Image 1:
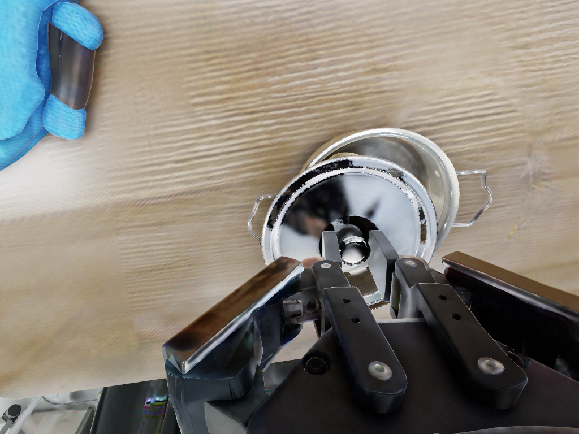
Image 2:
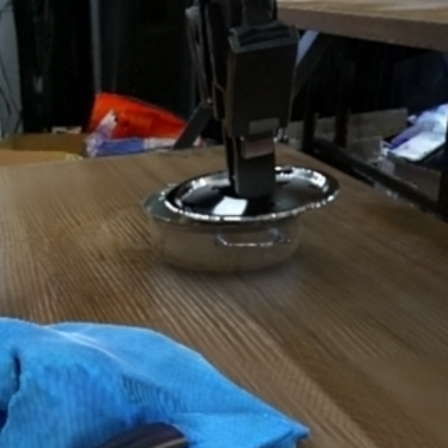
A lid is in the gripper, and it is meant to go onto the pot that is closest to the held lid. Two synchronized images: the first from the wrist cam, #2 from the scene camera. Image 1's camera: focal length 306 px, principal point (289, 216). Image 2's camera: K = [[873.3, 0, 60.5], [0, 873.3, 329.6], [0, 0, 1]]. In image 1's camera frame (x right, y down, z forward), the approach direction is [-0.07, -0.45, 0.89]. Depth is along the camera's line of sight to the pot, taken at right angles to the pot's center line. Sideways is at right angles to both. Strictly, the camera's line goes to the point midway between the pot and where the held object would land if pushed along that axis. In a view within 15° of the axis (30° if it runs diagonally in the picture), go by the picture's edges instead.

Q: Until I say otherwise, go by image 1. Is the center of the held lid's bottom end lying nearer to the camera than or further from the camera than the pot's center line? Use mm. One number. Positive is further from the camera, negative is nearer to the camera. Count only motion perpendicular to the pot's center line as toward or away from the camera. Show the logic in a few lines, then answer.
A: Image 1: leading end at (348, 241), pot at (373, 216)
Image 2: leading end at (250, 196), pot at (224, 201)
Let g be the gap along the axis, d the offset away from image 1's camera, and s the offset to the right in image 1
s ≈ -19.0 mm
In image 1 it looks 4.2 mm out along the axis: 0.54 g + 0.84 d + 0.08 s = 4.2
In image 2 it looks 2.7 mm out along the axis: 0.97 g + 0.17 d + 0.19 s = 2.7
Solving: g = 6.0 mm, d = 3.0 mm
So: 3.0
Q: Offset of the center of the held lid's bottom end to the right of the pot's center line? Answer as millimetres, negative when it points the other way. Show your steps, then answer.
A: Leading end at (348, 241), pot at (373, 216)
Gap along the axis ≈ 6.1 mm
Pushed straight on, it lands at (346, 236)
Its miss has a component of 33.5 px to the left
Scale that way ≈ 1.76 px/mm
Offset = 33.5 / 1.76 = 19.0 mm
So: -19.0
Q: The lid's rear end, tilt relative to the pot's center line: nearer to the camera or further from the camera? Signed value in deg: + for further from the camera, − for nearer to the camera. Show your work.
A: If it were straight, the lid would be seen about 34° from end-on
It's seen about 29° from end-on
Its rear end leans 34 - 29 = 5° nearer to the camera, so its leading end points further from the camera
So: -5
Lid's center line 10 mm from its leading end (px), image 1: (352, 249)
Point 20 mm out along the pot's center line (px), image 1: (385, 233)
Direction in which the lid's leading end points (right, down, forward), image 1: [-0.03, -0.37, 0.93]
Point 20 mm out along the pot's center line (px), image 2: (224, 168)
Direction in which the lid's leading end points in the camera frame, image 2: [0.14, 0.90, 0.42]
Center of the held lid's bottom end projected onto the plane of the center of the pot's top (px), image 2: (250, 206)
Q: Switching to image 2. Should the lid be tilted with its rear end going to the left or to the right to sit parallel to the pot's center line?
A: Right
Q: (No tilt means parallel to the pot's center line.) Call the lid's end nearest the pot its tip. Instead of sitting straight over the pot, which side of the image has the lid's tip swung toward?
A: Right
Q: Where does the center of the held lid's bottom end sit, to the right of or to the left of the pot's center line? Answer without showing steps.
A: Right
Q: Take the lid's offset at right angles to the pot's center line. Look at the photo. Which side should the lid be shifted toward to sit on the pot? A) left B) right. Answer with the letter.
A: A
